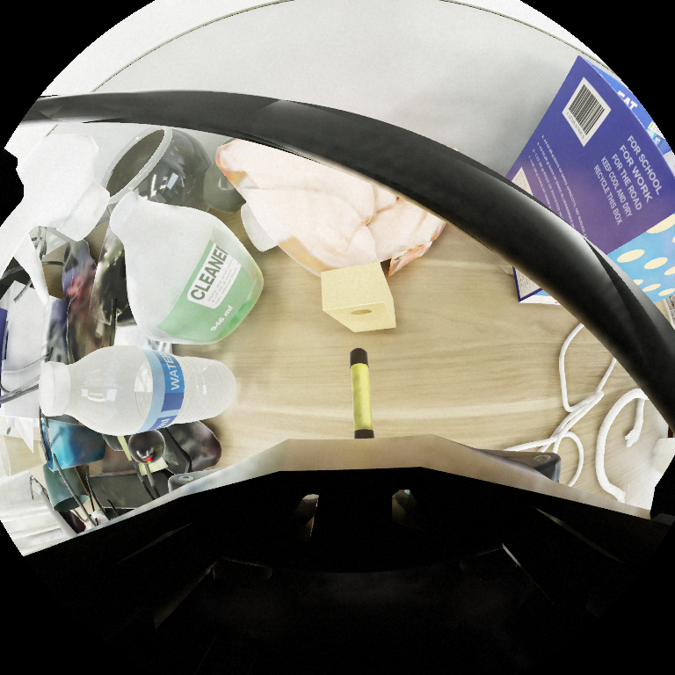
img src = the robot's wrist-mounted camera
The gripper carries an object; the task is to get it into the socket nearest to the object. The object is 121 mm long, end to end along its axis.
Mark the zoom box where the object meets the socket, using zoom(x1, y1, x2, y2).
zoom(270, 280, 430, 440)
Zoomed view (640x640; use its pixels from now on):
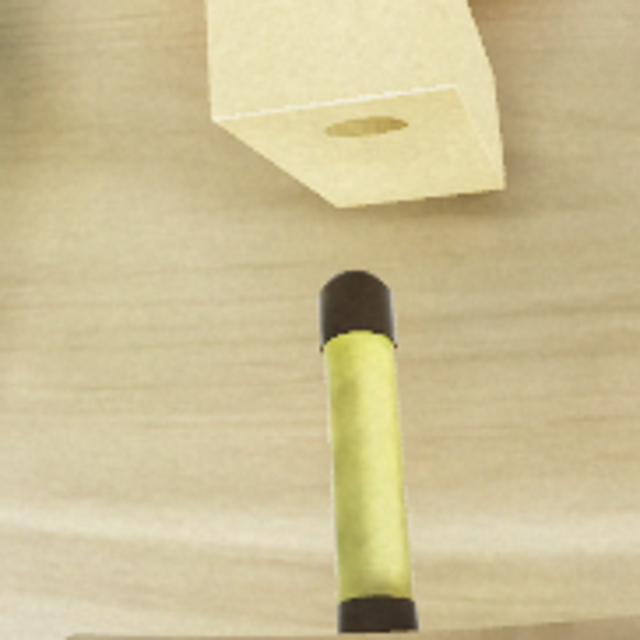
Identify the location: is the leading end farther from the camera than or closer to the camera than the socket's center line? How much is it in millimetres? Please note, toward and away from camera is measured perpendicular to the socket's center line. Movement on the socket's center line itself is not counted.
Can't tell exactly from this view: somewhere between 0 mm and 11 mm farther. I'd look again from closer, or from another side.
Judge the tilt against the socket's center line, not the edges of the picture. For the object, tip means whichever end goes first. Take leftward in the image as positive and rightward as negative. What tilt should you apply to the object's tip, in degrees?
2°
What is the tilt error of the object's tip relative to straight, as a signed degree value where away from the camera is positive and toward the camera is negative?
+24°
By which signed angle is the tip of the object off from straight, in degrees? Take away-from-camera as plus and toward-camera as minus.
+24°
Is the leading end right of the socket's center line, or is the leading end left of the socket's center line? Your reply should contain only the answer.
Left
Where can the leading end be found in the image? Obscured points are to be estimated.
(352, 280)
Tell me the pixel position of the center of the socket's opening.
(364, 127)
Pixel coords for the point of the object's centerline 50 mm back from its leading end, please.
(356, 548)
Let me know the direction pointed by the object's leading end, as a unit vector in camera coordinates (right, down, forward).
[0.02, -0.83, 0.56]
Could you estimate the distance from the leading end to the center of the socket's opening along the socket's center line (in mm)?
28 mm
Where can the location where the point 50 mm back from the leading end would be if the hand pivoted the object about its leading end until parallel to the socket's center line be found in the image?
(370, 557)
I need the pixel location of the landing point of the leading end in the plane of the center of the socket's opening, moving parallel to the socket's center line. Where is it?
(342, 132)
